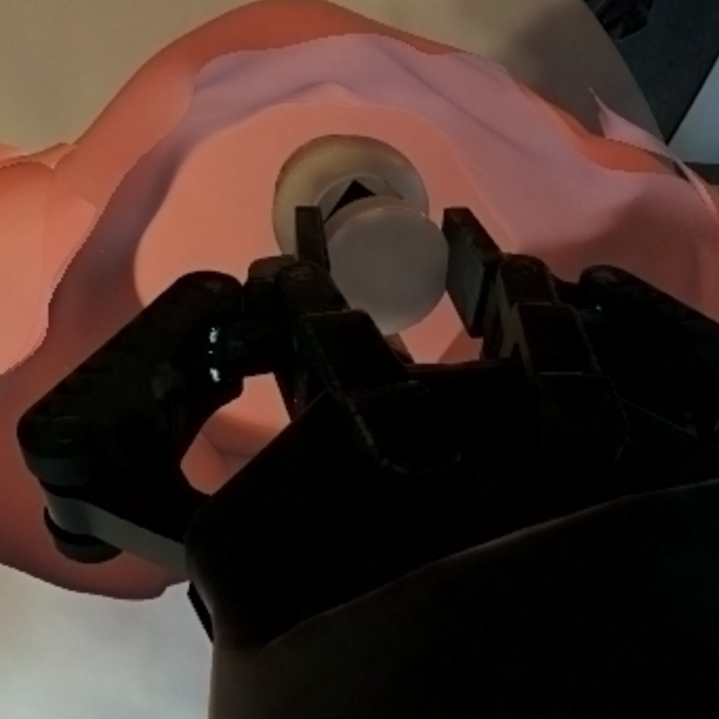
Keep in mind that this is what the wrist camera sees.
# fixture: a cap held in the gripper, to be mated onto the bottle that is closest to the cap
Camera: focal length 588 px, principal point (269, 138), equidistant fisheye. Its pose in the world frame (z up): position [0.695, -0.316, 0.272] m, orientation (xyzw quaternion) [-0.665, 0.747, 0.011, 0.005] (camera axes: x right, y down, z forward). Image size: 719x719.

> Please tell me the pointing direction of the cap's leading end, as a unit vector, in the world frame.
[0.17, 0.06, -0.98]
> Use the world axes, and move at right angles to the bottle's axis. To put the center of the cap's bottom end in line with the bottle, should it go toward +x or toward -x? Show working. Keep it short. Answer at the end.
Move to the right ≈ -3.6 mm, along [-0.12, -0.99, 0.00]
Move toward the bottom of the picture ≈ -8.7 mm, along [-0.99, 0.12, 0.00]
x: -3.6 × -0.12 + -8.7 × -0.99 = 9.0 mm
Answer: +x
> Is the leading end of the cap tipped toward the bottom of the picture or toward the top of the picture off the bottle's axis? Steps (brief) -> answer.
Leading end at (376, 259)
10 mm back along its center line: (384, 272)
If it were straight, that would be at (381, 266)
The difference has a component of 5.5 px toward the bottom of the picture
At about 3.47 px/mm, that's 5.5 / 3.47 = 1.6 mm
Its rear end leans asin(1.6 / 10) = 9° that way, so its leading end points toward the top of the picture
Answer: up
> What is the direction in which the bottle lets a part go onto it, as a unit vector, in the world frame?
[0.00, 0.00, -1.00]
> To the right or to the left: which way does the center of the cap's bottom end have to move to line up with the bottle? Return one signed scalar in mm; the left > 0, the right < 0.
3.6
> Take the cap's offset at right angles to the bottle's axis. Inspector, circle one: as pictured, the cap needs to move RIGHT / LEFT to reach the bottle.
Left
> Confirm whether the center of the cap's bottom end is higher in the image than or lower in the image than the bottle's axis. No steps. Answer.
lower
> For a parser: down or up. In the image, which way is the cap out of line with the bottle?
down
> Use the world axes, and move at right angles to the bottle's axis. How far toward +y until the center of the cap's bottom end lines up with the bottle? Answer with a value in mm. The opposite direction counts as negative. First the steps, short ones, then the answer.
Move to the right ≈ -3.6 mm, along [-0.12, -0.99, 0.00]
Move toward the bottom of the picture ≈ -8.7 mm, along [-0.99, 0.12, 0.00]
y: -3.6 × -0.99 + -8.7 × 0.12 = 2.5 mm
Answer: 2.5
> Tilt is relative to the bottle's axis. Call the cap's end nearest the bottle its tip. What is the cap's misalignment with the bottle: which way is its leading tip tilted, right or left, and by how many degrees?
Left, 5 degrees
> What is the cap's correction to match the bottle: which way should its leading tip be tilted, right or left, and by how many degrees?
Right, 5 degrees
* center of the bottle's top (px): (361, 226)
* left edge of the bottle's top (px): (311, 227)
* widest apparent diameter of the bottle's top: 101 px
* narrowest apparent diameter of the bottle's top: 97 px
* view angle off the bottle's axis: 12 degrees
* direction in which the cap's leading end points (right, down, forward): [-0.06, -0.17, 0.98]
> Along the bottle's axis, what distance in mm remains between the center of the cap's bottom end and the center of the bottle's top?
Hard to tell when looking along the axis: roughly 1 to 20 mm. A side view would help.
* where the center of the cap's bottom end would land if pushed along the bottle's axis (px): (372, 254)
